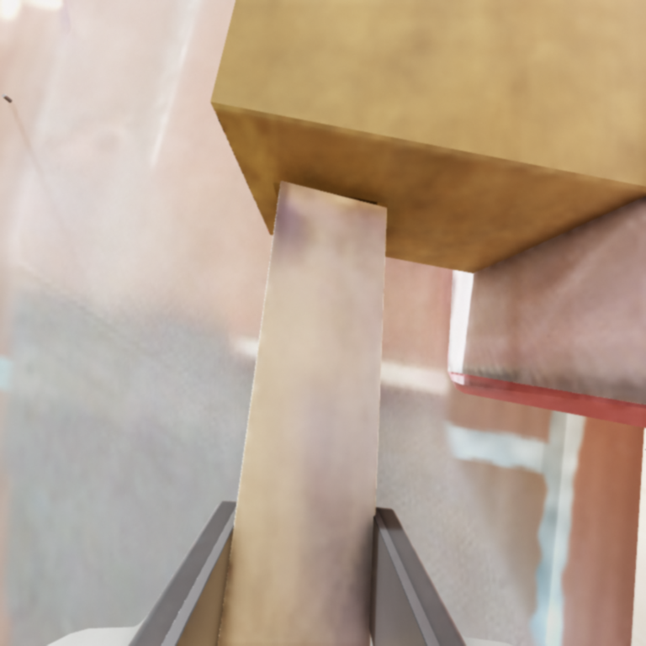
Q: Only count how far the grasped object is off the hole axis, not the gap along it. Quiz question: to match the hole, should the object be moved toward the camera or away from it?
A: Away from it
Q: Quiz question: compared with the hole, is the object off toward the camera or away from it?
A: Toward it
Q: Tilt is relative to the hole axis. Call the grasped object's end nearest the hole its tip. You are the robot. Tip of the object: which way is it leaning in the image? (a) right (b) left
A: b
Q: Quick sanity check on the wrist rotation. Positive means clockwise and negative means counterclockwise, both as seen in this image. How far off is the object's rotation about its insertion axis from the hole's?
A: 10°
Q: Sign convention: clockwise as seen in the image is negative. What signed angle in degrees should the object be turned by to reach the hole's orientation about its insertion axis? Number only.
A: 10
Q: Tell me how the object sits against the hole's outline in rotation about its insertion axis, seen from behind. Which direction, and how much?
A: Clockwise, 10 degrees
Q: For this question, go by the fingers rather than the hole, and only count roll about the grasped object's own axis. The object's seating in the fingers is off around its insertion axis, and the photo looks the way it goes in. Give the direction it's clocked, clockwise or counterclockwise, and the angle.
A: clockwise, 10°
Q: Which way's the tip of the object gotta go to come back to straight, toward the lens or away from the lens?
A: Toward
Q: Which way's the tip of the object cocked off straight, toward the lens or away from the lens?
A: Away
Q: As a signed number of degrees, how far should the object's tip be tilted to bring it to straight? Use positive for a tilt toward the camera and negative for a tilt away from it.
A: +6°
